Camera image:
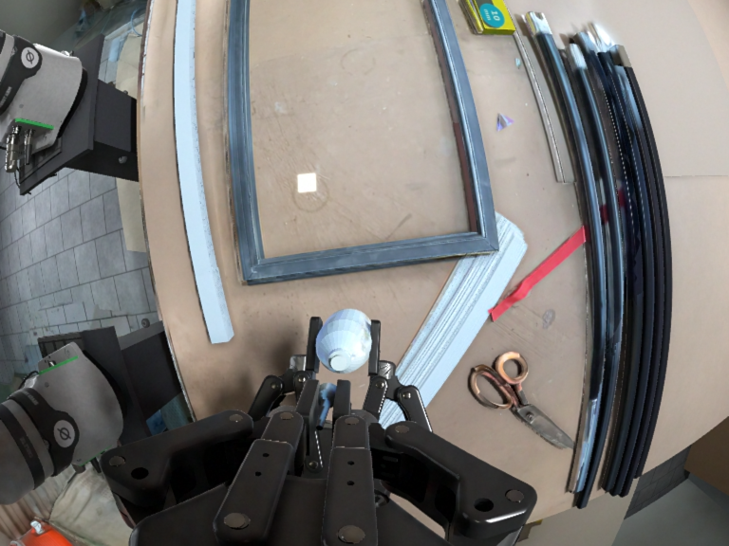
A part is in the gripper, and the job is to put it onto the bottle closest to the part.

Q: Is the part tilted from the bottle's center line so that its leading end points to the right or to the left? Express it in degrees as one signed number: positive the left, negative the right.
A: 0.5
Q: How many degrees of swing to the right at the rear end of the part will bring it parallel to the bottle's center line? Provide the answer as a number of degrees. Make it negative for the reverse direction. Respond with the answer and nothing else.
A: -0.5
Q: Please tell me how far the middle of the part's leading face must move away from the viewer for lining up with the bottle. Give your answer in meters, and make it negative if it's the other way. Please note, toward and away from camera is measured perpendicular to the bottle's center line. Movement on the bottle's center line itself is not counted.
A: -0.0079
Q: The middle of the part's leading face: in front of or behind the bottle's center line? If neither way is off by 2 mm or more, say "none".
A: behind
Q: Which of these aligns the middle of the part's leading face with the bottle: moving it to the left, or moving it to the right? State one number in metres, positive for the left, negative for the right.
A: -0.0006
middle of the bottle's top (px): [338, 363]
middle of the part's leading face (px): [328, 393]
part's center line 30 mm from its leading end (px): [319, 425]
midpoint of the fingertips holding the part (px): [328, 397]
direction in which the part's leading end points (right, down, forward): [0.03, -0.11, 0.99]
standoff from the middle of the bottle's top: 0.0244 m
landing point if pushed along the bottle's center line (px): [333, 375]
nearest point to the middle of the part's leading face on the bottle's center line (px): [333, 381]
